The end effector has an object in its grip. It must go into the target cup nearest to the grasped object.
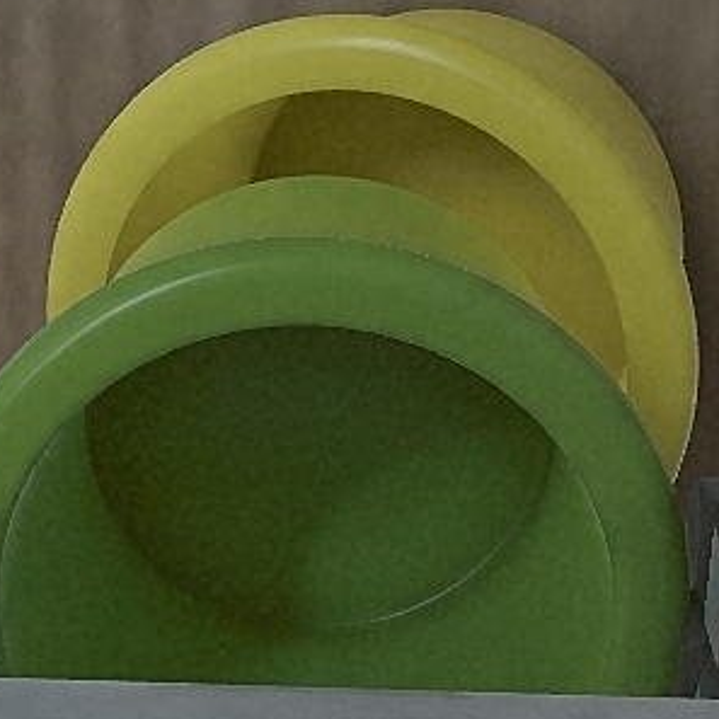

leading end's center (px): x=322, y=412
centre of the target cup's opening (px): x=356, y=360
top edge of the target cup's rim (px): x=353, y=89
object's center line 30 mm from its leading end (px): x=309, y=577
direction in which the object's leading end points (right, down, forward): [-0.01, -0.42, 0.91]
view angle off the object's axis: 22.2°
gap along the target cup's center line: 7.7 mm
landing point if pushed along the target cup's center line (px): x=348, y=379

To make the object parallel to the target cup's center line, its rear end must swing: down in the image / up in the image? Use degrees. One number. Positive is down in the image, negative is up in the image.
-0.9

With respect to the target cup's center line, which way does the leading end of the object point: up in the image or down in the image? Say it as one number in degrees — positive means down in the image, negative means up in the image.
-0.9

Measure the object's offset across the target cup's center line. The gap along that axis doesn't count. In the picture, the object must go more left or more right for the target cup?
More right

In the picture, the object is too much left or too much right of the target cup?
Too much left

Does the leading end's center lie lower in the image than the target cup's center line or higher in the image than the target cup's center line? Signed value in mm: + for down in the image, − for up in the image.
1.8

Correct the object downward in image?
No
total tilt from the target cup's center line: 14.7°
